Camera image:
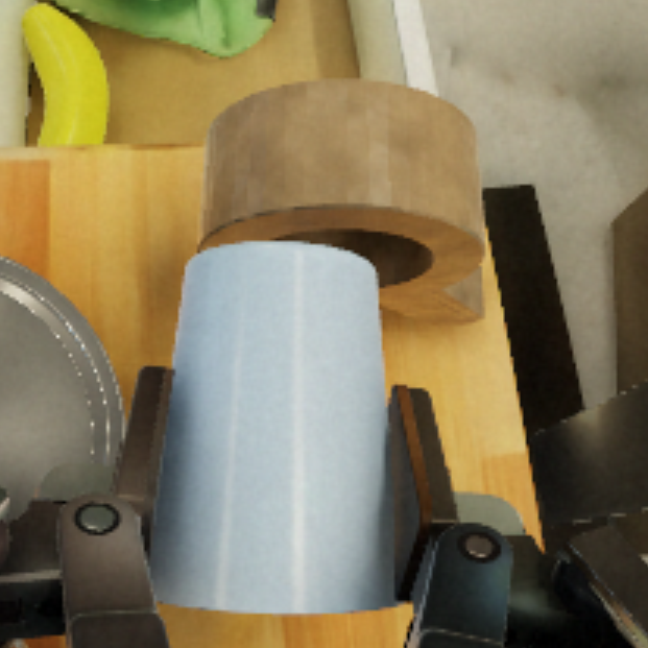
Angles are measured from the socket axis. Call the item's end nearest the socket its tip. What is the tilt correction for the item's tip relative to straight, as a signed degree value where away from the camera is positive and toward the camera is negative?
+3°

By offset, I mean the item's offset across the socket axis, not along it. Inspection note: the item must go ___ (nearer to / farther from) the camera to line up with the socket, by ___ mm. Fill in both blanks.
Farther from, 28.5 mm

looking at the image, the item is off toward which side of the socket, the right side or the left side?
the left side
